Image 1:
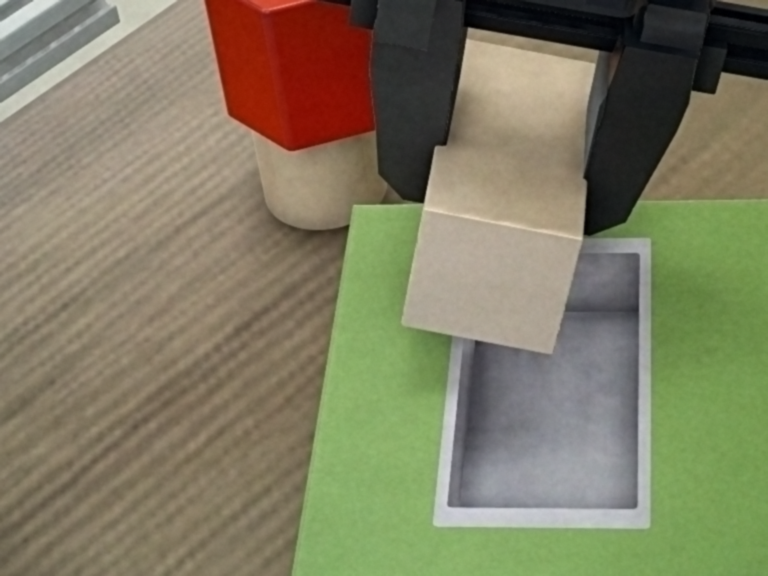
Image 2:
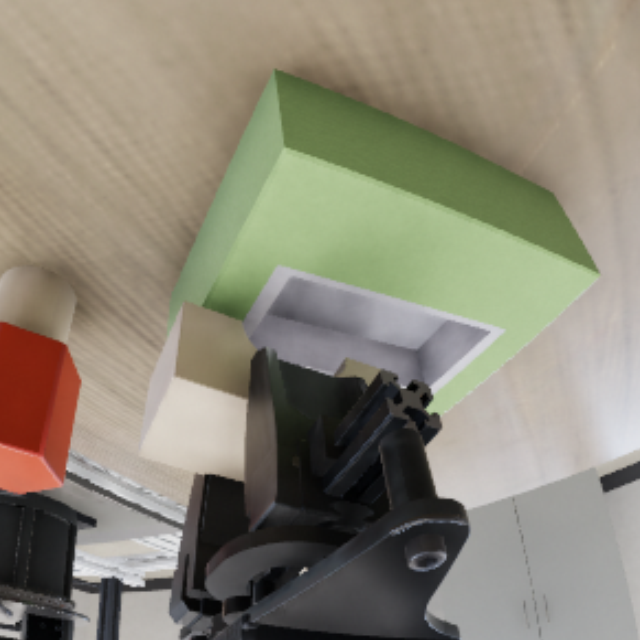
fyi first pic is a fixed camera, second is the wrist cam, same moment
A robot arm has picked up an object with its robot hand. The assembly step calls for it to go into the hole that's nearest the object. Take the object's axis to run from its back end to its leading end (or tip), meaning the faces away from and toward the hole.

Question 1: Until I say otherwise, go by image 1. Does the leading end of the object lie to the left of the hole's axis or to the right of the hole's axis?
Left
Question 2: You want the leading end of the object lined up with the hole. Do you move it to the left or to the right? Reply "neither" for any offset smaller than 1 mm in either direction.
Right
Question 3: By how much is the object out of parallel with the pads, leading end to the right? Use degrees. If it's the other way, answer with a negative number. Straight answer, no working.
-1
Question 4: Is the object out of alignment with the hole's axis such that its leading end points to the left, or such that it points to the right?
Left
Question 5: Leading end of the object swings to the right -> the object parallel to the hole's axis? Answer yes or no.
Yes
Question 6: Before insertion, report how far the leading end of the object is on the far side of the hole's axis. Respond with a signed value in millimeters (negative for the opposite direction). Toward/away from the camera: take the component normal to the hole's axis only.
+27.7
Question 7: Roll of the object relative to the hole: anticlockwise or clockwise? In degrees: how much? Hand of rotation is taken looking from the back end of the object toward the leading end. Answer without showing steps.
Clockwise, 2 degrees
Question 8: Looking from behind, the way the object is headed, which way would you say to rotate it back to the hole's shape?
Counterclockwise.
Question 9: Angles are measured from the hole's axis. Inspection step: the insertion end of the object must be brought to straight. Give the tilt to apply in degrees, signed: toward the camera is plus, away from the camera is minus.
-5°
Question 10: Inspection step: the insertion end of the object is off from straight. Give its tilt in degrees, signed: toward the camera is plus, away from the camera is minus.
5°
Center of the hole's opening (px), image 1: (548, 372)
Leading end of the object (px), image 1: (490, 245)
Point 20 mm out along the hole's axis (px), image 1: (543, 300)
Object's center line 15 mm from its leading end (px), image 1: (503, 185)
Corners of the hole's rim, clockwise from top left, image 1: (471, 254), (639, 252), (637, 509), (446, 507)
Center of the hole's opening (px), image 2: (370, 342)
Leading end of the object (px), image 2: (272, 376)
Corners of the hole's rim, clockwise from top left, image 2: (290, 275), (491, 331), (426, 390), (240, 352)
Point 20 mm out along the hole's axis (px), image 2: (381, 401)
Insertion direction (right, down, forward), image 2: [-0.01, -0.73, 0.68]
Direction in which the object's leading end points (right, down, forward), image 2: [0.01, -0.53, 0.85]
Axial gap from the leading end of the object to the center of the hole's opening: 9.8 mm
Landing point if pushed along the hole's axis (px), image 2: (271, 348)
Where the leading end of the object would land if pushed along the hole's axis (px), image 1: (493, 279)
